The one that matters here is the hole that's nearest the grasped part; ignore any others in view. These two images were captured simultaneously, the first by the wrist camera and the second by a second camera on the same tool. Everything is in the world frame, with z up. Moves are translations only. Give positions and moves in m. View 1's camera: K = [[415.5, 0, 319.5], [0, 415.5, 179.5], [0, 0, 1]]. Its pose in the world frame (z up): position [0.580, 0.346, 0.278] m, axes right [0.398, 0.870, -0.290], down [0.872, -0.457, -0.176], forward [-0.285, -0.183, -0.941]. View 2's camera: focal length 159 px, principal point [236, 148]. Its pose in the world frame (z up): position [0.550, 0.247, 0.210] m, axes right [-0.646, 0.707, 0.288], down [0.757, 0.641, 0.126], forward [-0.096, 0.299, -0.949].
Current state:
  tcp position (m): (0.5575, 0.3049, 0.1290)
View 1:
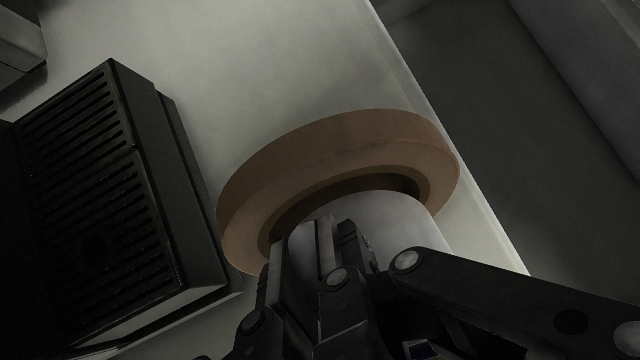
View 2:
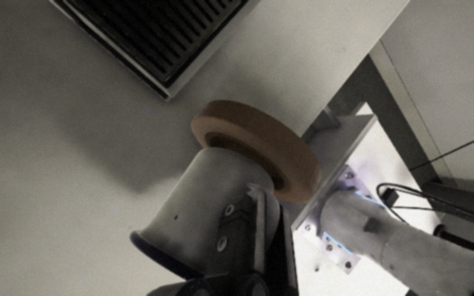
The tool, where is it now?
(0.5575, 0.3049, 0.1290)

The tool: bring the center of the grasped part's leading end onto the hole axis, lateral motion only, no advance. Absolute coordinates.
(0.5553, 0.3054, 0.1366)
